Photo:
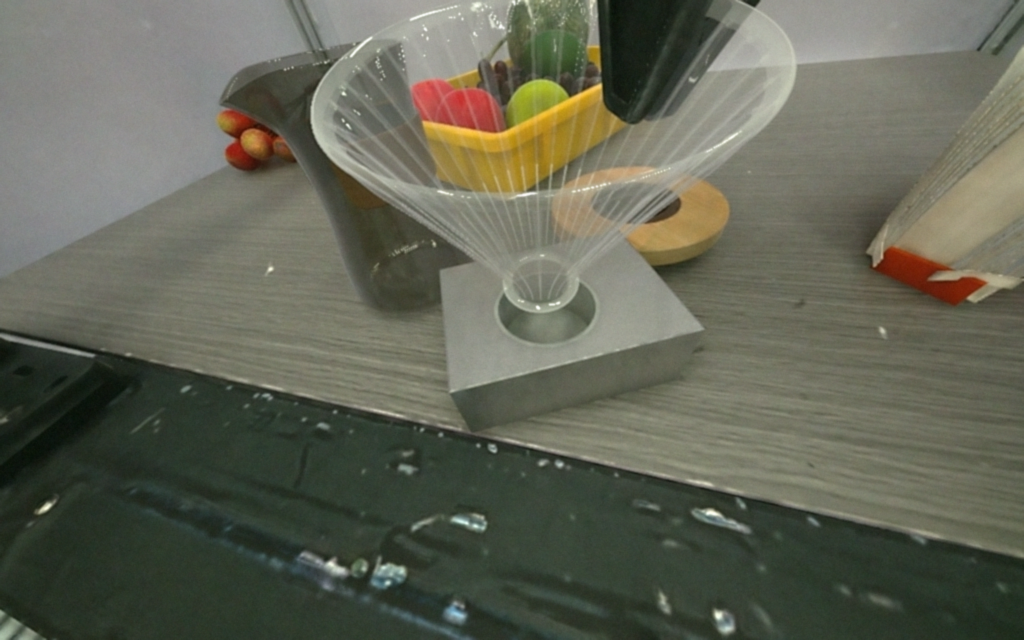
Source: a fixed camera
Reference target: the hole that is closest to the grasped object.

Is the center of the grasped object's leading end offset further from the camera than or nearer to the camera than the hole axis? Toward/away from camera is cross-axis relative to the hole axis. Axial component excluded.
Further
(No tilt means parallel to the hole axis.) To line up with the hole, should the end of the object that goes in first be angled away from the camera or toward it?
toward
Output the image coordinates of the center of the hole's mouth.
(545, 305)
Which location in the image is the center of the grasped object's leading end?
(540, 282)
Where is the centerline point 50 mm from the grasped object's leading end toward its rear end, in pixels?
(537, 180)
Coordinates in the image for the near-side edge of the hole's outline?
(547, 343)
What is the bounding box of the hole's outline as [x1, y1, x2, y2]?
[498, 273, 595, 343]
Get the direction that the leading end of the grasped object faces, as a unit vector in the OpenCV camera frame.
[0.10, 0.51, 0.86]
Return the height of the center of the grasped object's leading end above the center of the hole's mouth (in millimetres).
11.8 mm
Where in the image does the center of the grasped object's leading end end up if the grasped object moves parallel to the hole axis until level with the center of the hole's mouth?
(541, 300)
